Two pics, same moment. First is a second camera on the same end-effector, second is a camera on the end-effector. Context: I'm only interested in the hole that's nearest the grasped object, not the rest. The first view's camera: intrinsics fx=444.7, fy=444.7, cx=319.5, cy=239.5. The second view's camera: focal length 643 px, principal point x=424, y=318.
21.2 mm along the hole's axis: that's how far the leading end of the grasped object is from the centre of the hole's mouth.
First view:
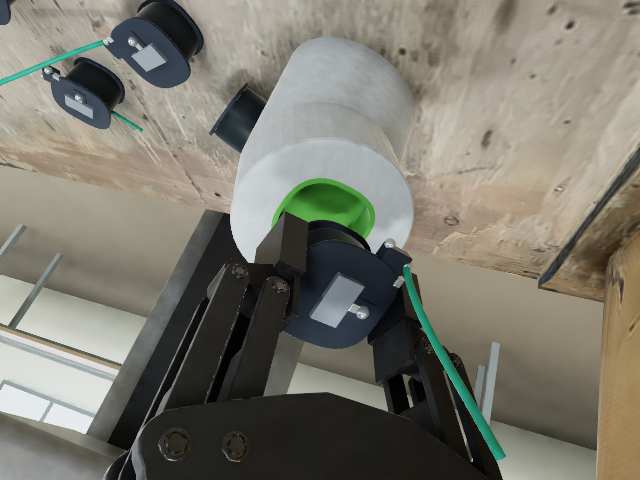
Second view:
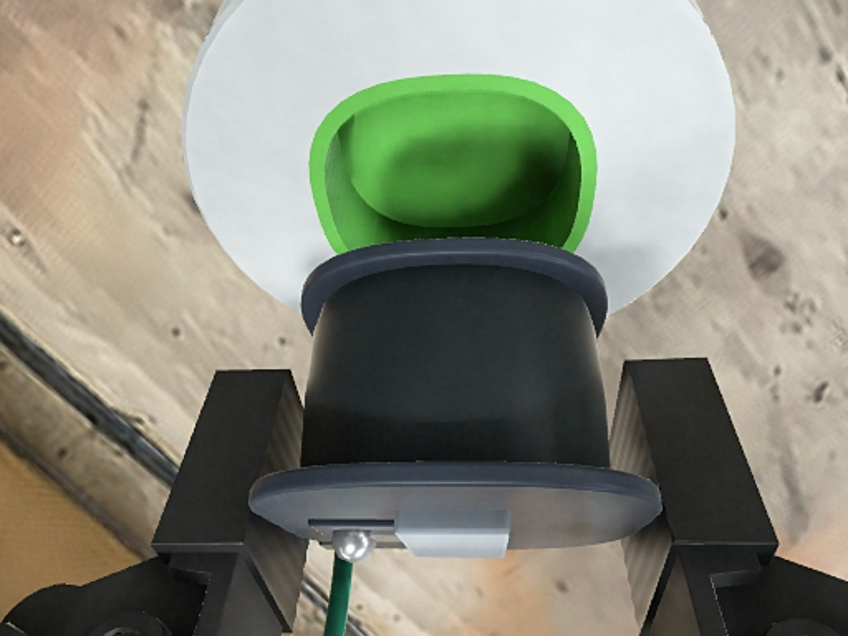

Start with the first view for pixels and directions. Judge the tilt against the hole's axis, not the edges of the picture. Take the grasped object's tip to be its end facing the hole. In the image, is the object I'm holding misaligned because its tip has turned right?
No

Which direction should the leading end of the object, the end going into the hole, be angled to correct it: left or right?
right

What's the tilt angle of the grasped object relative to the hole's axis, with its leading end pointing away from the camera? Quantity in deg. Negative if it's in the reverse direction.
10

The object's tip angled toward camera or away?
away

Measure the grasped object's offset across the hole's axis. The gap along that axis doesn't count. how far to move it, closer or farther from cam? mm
closer, 2 mm

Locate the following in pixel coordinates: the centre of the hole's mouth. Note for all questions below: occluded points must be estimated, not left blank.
x=323, y=223

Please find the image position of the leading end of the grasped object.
x=322, y=264

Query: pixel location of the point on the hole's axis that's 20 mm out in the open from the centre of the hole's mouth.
x=327, y=257

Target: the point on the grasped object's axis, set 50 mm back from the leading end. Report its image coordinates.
x=361, y=364

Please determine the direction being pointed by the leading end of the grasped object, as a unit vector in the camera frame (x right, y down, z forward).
[-0.18, -0.44, 0.88]

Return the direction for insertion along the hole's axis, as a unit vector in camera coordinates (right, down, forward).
[-0.07, -0.60, 0.80]

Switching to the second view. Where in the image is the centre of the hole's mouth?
x=452, y=202

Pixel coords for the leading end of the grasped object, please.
x=453, y=317

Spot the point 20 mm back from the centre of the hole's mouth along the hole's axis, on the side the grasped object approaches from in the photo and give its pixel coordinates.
x=451, y=322

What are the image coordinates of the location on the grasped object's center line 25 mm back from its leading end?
x=454, y=565

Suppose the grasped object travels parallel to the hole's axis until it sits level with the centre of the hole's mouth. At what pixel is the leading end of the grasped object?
x=454, y=188

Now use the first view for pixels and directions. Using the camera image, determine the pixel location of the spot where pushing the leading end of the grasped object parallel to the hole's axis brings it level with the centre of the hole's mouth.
x=318, y=227
